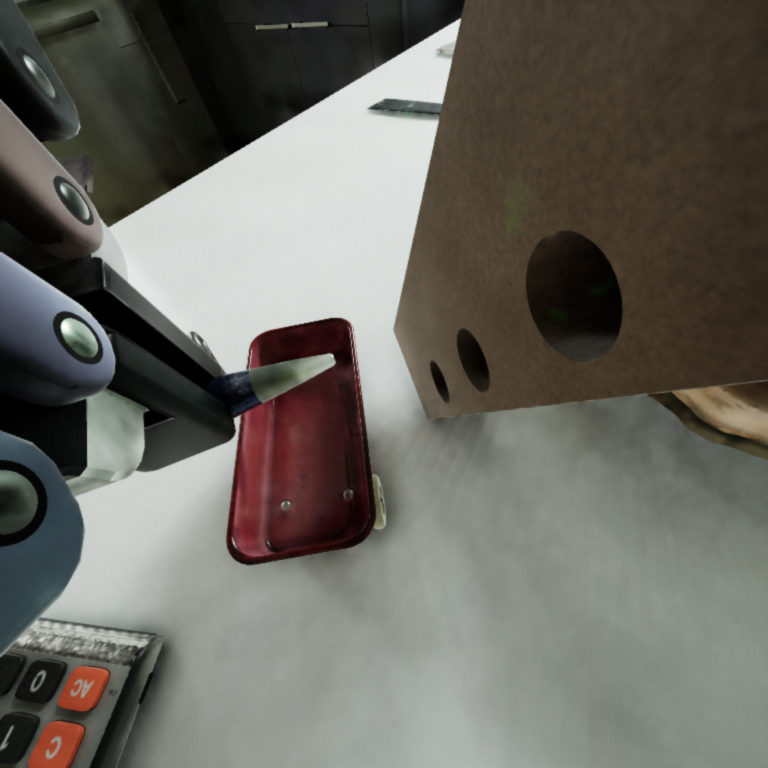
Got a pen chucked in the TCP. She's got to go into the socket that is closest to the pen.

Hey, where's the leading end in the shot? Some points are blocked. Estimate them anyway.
(334, 358)
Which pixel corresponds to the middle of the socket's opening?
(472, 360)
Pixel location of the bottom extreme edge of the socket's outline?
(483, 392)
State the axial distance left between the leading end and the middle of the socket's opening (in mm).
30
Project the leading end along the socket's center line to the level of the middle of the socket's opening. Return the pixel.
(451, 316)
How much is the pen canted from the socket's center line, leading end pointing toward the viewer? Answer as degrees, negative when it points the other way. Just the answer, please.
0
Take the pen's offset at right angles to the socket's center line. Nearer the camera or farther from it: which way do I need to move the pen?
Nearer the camera.
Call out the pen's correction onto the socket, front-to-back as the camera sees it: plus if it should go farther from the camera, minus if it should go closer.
-3 mm
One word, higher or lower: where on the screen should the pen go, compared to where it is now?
lower
